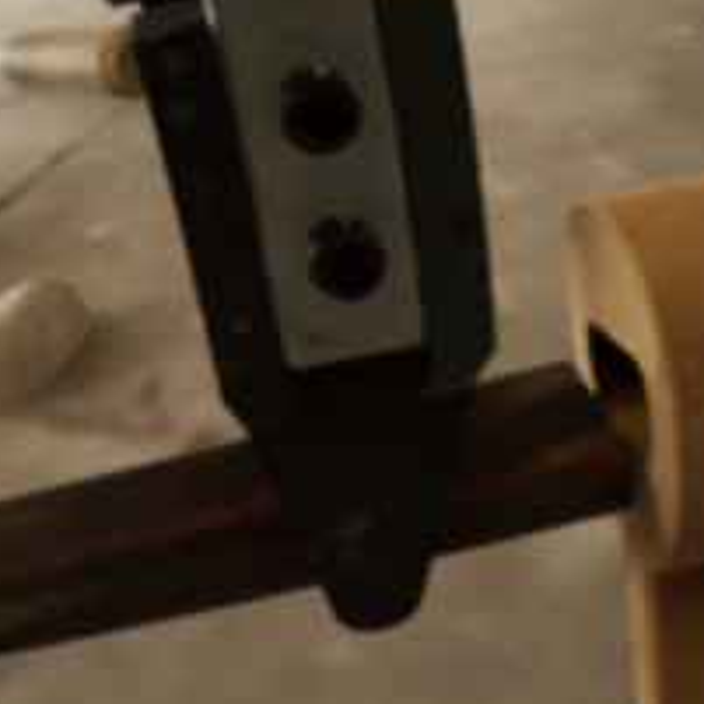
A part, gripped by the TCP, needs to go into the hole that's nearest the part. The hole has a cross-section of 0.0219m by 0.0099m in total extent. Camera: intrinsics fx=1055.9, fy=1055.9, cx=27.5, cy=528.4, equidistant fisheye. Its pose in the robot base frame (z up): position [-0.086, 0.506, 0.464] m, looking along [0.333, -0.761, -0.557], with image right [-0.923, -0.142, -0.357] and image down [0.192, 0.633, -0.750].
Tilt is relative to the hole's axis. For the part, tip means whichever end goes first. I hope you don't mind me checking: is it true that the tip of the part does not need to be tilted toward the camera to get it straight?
No
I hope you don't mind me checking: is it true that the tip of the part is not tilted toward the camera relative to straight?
Yes
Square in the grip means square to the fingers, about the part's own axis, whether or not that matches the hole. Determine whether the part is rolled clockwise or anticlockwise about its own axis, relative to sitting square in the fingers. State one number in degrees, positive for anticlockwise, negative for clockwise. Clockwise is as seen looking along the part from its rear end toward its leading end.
-0.7
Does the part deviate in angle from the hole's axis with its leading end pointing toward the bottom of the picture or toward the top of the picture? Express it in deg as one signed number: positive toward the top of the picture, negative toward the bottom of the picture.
+1.8
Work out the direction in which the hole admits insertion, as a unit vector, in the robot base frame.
[-1.00, 0.00, 0.00]
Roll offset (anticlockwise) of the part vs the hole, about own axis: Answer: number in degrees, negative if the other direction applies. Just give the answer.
-15.4
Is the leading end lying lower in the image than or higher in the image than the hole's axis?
Lower
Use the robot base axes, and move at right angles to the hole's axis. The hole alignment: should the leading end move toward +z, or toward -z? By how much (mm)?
+z, 4.8 mm
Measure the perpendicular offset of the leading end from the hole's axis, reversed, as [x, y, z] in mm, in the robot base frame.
[0.0, 0.1, 4.8]
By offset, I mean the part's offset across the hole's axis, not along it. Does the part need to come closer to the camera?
Yes.
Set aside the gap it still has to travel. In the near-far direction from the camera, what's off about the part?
It's too far from the camera.
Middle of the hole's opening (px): (617, 386)
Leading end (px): (598, 430)
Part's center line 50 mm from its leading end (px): (125, 544)
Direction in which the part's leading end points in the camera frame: [0.94, -0.23, -0.26]
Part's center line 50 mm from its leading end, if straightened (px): (129, 526)
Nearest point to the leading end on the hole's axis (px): (596, 391)
